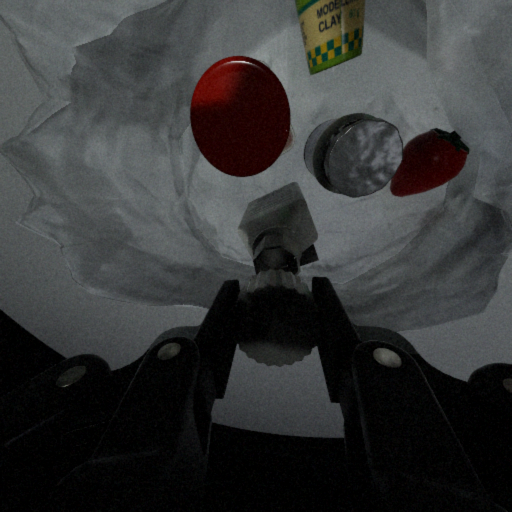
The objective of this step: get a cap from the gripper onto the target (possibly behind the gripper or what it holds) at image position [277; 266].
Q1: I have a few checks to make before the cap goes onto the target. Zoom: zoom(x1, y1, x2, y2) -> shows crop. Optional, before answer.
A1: zoom(190, 200, 340, 350)
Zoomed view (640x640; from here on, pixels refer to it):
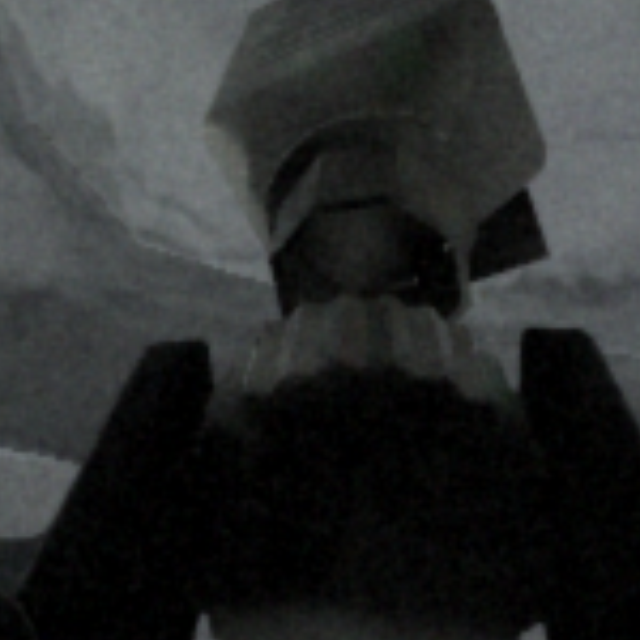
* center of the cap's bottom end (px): [363, 446]
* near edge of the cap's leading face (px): [364, 291]
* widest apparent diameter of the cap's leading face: 324 px
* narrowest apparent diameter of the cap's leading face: 297 px
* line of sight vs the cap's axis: 25.3 degrees
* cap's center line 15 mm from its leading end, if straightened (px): [361, 566]
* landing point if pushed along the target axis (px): [366, 283]
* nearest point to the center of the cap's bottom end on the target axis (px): [370, 448]
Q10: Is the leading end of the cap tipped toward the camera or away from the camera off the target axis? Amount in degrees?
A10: away, 18.2 degrees
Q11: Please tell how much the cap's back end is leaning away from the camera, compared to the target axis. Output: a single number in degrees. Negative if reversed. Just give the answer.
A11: -18.2
